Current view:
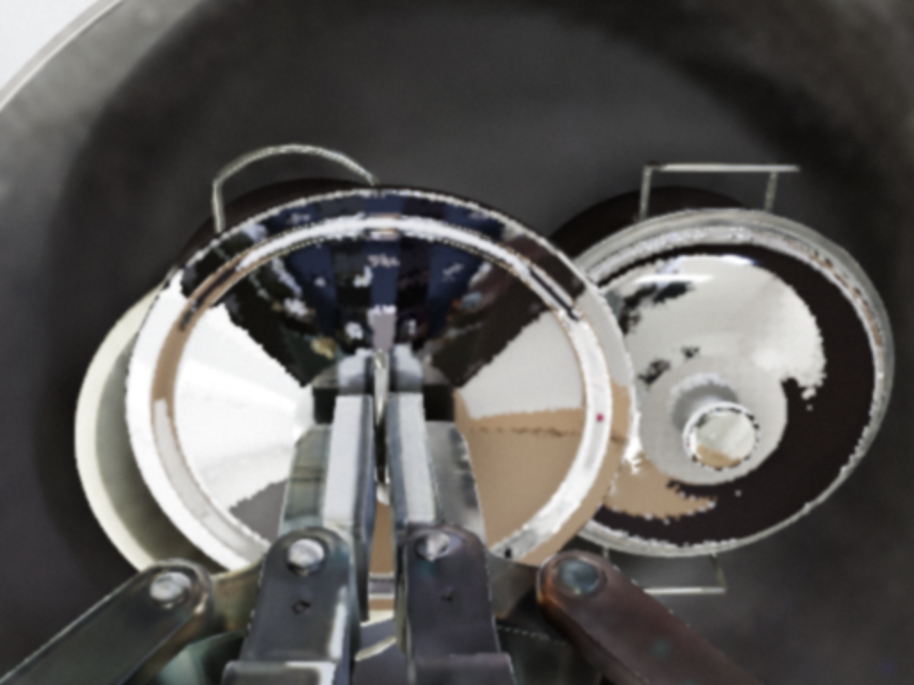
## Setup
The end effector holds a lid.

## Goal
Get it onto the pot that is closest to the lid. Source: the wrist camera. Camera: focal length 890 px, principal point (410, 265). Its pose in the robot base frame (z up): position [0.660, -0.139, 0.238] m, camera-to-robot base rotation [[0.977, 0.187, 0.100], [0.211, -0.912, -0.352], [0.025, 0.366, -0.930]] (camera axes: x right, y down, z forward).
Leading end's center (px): (381, 417)
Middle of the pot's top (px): (302, 458)
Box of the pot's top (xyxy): [74, 248, 525, 632]
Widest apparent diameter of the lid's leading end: 504 px
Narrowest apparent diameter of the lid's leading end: 416 px
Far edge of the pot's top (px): (289, 633)
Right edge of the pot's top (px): (524, 474)
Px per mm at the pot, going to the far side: 3.9
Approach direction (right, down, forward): [-0.02, -0.37, 0.93]
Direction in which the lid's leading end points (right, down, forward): [-0.02, -0.44, 0.90]
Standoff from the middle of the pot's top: 11.4 mm
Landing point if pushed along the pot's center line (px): (382, 389)
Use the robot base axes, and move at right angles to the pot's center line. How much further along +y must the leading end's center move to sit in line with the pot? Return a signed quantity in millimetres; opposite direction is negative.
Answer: -20.1
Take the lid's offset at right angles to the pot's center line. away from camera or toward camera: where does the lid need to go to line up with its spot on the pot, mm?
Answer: away from camera, 18.5 mm
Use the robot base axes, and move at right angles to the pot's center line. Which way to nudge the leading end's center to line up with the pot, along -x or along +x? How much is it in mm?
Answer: 13.7 mm -x
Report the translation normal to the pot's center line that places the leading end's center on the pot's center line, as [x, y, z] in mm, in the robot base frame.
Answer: [-13.7, -20.1, 0.0]
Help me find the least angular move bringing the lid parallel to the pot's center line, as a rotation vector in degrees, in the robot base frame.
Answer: [-4, -1, 0]
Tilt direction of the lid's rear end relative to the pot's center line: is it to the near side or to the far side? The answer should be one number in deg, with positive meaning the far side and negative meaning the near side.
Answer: 4
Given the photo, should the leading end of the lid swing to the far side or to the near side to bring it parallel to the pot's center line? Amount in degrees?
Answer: 4 degrees to the far side
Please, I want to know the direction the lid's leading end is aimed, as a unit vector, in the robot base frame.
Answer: [-0.01, 0.08, -1.00]
